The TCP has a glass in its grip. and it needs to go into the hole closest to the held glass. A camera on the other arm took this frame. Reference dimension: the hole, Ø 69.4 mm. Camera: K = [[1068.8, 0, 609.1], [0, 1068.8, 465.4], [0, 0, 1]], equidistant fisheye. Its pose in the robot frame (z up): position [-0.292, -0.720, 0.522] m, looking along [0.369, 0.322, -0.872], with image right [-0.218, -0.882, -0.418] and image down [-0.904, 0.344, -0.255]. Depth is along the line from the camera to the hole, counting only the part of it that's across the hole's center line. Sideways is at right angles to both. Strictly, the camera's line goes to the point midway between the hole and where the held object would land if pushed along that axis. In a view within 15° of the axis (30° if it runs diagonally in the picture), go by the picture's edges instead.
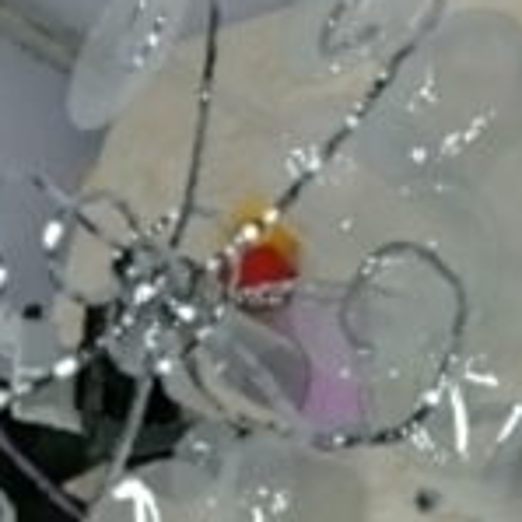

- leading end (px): (270, 388)
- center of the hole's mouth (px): (271, 389)
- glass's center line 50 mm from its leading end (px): (218, 361)
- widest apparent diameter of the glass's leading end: 101 px
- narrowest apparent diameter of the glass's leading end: 64 px
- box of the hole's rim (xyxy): [235, 340, 310, 438]
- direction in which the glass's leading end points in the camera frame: [0.44, 0.30, 0.85]
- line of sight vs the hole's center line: 47 deg
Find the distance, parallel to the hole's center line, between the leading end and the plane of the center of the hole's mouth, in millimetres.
Unclear from this far: about 0 to 37 mm. A closer look would help.
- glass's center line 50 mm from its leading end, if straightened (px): (219, 364)
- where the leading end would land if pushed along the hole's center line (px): (272, 389)
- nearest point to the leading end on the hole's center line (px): (269, 388)
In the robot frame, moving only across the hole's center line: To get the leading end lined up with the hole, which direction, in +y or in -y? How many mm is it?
Hard to tell from this view: probably between 4.0 mm -y and 9.0 mm +y. I'd look again from closer, or from another side.
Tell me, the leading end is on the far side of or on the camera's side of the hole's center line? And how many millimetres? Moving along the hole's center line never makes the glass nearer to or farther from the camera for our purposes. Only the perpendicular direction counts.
Hard to tell from this view: somewhere between 3.0 mm to the camera's side and 12.0 mm to the far side. A closer look or another angle would help.
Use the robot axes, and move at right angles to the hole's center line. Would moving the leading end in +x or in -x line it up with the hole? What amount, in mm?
Can't tell exactly from this view: somewhere between 2.0 mm -x and 9.0 mm +x. A closer look or another angle would help.
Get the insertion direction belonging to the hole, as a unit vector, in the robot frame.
[0.00, 0.00, -1.00]
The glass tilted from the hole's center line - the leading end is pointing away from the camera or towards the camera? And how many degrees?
towards, 3 deg
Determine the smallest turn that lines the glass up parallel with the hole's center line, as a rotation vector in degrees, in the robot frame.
[1, -3, 0]
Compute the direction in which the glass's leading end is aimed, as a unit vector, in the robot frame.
[-0.05, -0.01, -1.00]
